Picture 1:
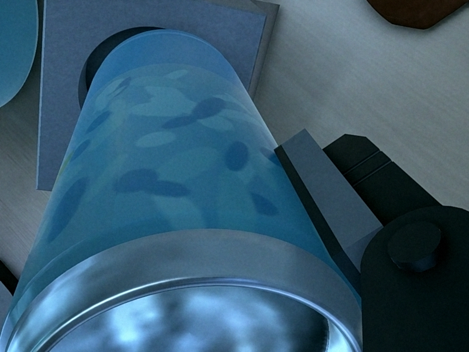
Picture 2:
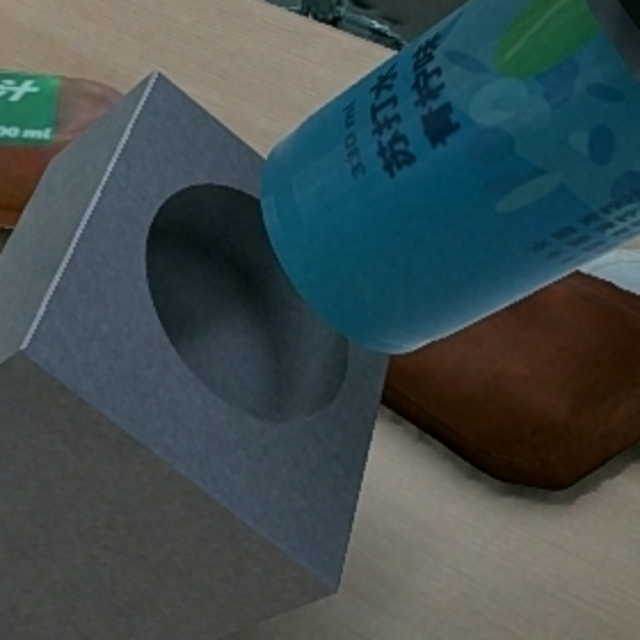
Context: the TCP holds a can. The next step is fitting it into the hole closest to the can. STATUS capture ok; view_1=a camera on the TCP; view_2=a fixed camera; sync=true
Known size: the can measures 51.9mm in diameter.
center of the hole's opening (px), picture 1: [150, 98]
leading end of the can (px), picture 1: [167, 103]
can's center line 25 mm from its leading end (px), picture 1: [170, 131]
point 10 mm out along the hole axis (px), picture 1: [150, 106]
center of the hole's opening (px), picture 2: [250, 298]
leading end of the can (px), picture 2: [353, 239]
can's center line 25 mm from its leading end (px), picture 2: [442, 184]
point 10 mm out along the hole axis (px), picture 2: [280, 279]
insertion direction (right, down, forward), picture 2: [-0.55, 0.49, 0.68]
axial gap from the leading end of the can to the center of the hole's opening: 25 mm
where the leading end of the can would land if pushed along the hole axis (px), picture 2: [275, 288]
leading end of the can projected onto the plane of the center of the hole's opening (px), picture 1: [166, 82]
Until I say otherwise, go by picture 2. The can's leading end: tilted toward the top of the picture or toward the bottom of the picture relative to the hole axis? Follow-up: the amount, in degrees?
0°
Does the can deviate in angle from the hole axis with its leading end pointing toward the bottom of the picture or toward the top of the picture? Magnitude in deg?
0°
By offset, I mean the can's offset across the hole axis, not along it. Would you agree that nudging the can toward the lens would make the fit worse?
No
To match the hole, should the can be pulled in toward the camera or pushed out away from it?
Pulled in
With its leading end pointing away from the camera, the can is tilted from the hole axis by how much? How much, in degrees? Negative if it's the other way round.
0
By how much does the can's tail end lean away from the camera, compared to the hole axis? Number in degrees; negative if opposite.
0
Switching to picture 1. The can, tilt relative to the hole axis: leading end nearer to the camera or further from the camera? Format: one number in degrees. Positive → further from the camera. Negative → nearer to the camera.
0
